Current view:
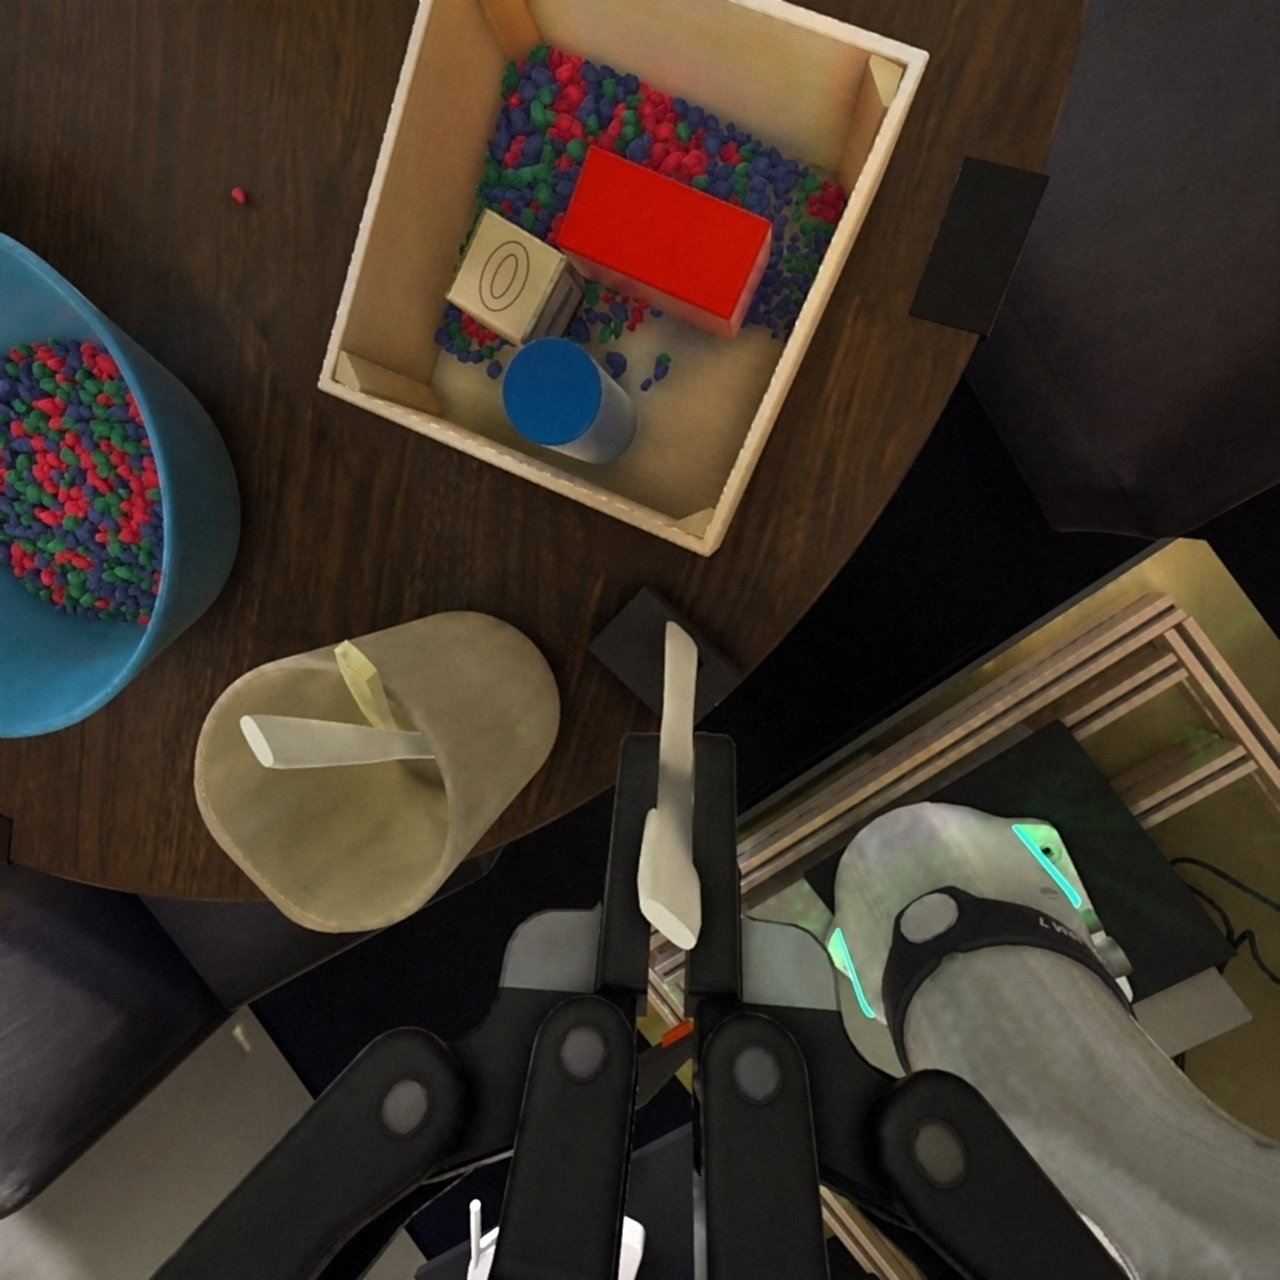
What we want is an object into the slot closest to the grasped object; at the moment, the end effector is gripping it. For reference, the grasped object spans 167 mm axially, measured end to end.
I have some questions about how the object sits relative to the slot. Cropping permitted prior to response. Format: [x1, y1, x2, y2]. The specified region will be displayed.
[600, 540, 770, 710]
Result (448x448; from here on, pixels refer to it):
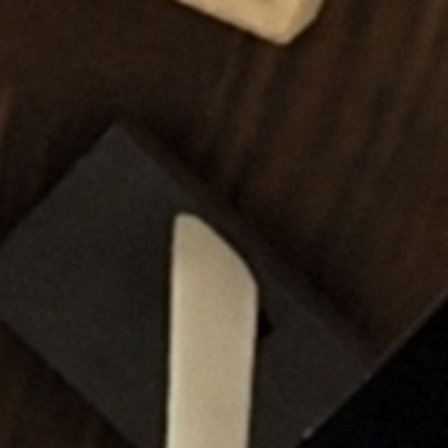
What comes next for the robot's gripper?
Tilt the object's back end 5° left, pivoting on its leading end. Move the object 7.8 mm toward the bottom of the picture. Then push it straight in.
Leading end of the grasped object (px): (216,247)
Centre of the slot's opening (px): (218,299)
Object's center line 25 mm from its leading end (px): (214,287)
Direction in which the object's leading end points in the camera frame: [0.07, -0.21, 0.97]
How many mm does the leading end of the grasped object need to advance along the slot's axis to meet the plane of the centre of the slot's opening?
Hard to tell from nearly end-on: about 0 to 15 mm. A look from the side would help.
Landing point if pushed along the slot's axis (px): (217,245)
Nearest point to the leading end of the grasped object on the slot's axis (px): (217,302)
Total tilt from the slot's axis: 6°
